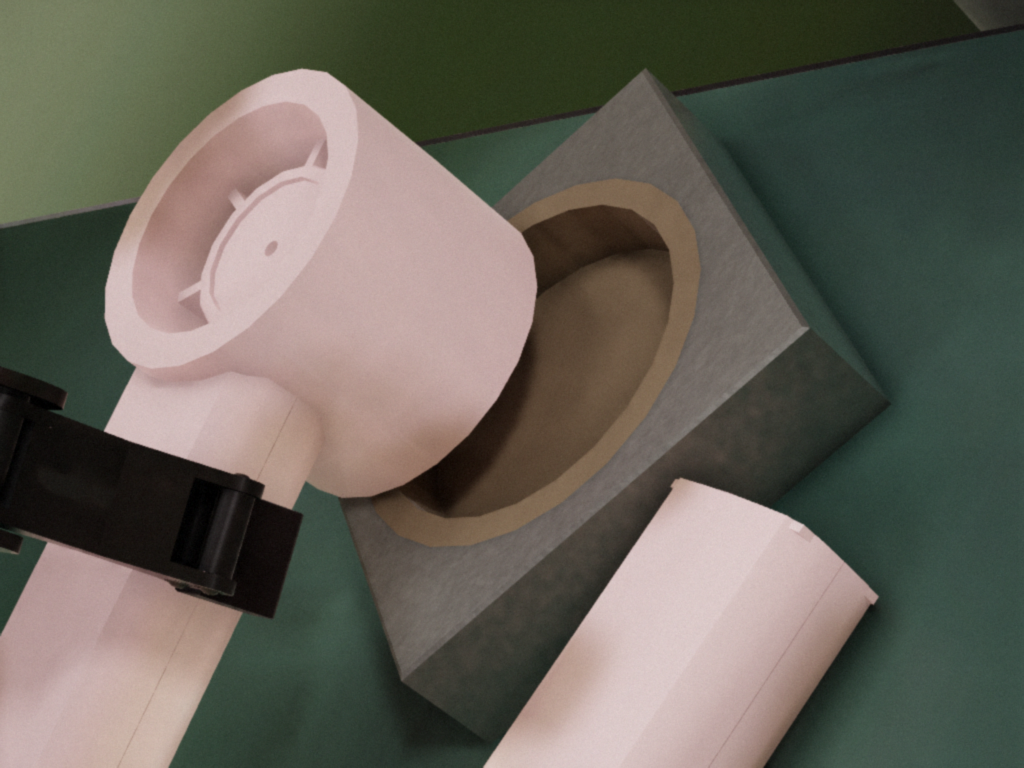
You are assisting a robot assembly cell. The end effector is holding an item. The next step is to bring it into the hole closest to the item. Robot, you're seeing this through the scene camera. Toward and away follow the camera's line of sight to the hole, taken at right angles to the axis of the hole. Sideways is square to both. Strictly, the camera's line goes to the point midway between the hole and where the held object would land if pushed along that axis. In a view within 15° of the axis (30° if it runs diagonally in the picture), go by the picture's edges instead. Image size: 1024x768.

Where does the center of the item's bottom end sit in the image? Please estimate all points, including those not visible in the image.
(410, 353)
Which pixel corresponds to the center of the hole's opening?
(525, 358)
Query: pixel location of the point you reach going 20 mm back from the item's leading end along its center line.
(336, 297)
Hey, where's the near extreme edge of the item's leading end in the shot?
(484, 416)
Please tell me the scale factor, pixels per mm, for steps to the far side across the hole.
3.2
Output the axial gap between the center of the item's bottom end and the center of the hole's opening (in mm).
3
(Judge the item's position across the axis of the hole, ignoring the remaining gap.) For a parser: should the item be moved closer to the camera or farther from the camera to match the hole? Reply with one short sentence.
It should be moved closer to the camera.
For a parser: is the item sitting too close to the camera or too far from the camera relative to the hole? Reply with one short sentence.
It is too far from the camera.
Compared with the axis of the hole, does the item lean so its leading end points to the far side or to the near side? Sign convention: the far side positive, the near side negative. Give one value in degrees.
2
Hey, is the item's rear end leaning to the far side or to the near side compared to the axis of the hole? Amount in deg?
2° to the near side
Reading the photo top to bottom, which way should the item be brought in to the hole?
Toward the top
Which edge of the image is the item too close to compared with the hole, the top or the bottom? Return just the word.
bottom
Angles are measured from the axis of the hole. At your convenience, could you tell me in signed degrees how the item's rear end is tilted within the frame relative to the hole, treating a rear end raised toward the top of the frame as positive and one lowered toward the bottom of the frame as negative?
-2°
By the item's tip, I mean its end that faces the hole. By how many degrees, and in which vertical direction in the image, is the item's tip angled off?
2° up
